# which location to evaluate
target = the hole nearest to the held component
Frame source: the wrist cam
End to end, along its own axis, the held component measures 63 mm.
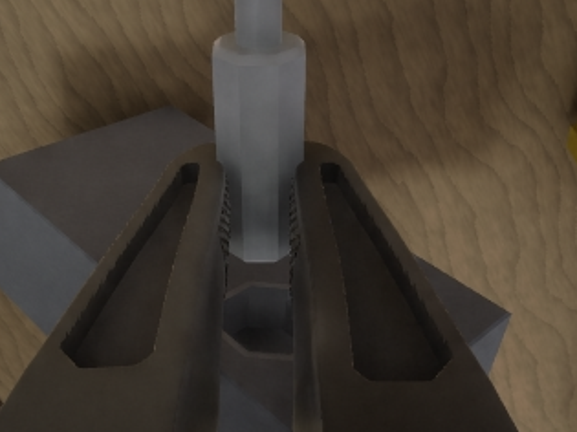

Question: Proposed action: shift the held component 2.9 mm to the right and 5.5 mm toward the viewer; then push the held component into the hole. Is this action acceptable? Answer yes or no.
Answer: No. That move goes the wrong way. Tilt the held component's rear end 6.3 deg to the right, pivoting on its leading end. Shift the held component 2.9 mm to the right and 5.5 mm away from the viewer. Then slide it straight in.
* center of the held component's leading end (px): (261, 242)
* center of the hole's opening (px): (269, 318)
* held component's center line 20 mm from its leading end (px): (259, 123)
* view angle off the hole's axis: 47.9 deg
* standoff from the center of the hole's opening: 20.0 mm
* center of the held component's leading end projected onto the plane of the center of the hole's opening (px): (249, 338)
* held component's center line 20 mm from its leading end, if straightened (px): (275, 126)
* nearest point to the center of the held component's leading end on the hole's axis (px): (282, 224)
